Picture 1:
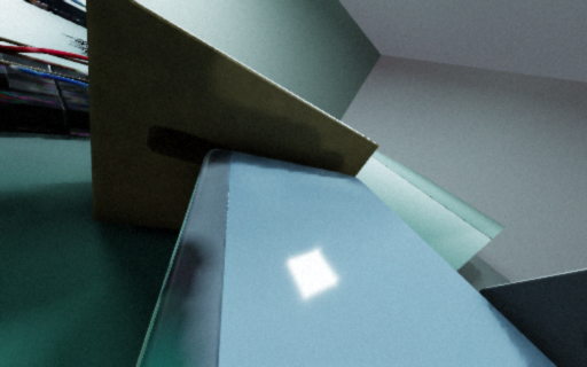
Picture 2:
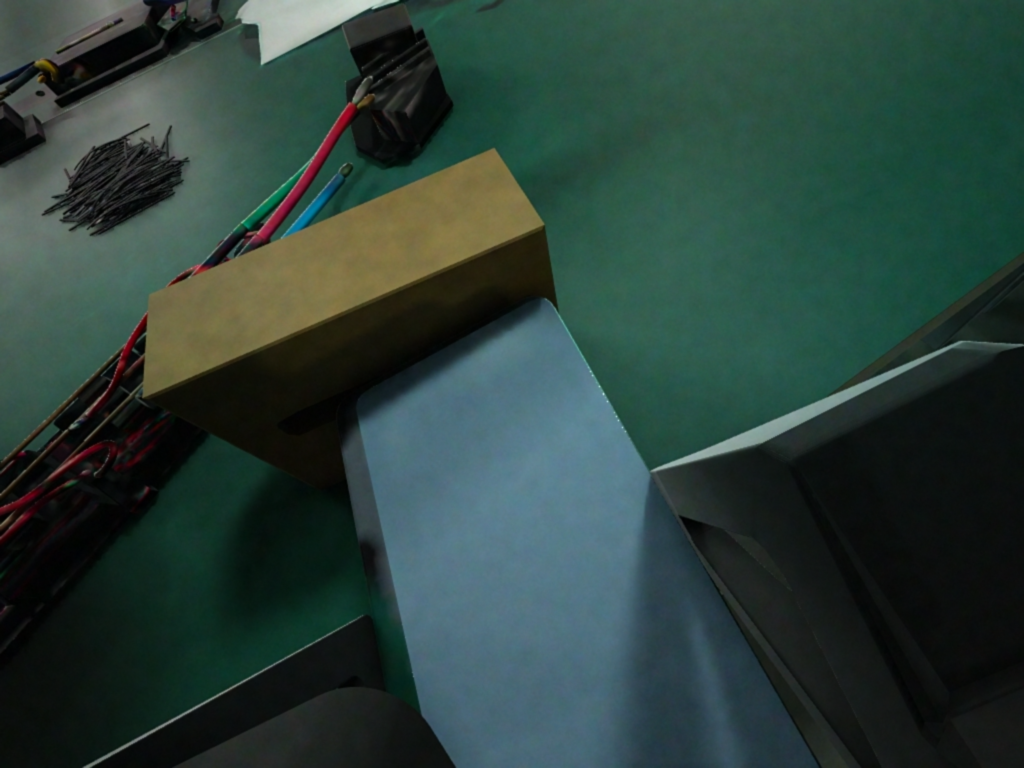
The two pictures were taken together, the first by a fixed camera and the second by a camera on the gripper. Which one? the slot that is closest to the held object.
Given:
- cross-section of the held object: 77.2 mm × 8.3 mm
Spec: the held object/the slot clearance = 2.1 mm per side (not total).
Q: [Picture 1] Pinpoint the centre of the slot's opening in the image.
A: (253, 168)
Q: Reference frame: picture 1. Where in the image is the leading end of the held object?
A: (291, 168)
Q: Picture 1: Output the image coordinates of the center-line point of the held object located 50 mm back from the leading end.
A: (337, 255)
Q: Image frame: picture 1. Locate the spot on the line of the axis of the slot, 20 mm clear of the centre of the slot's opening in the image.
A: (257, 194)
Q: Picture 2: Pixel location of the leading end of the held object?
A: (438, 350)
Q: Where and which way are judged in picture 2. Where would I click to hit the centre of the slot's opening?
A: (396, 381)
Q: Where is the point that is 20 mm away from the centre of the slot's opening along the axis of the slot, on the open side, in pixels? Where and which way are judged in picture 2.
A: (411, 431)
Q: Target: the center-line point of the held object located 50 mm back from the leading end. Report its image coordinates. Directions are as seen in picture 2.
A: (488, 489)
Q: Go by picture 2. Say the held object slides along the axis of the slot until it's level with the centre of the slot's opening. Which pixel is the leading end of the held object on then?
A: (437, 349)
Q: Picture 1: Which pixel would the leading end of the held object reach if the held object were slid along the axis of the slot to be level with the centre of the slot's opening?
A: (291, 167)
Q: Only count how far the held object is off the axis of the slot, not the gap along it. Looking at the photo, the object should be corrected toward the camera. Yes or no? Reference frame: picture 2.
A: No
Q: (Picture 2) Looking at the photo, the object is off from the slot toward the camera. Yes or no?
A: Yes
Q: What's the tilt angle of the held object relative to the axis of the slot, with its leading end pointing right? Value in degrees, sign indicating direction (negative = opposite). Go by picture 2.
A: 0
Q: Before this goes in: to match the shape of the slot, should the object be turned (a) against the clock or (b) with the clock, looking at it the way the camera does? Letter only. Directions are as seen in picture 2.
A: b
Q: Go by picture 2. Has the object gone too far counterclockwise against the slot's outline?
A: Yes
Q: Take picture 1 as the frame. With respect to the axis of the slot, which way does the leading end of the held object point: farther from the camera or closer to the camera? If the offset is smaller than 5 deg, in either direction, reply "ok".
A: ok
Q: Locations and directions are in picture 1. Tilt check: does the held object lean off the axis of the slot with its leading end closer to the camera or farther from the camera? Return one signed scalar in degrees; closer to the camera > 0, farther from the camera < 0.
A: -1
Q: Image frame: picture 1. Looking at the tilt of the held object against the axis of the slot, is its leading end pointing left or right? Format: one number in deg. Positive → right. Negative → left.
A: 0
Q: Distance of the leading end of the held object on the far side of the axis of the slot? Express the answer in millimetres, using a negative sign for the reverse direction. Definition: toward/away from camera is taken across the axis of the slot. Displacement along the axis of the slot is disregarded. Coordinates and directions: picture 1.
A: 6.2
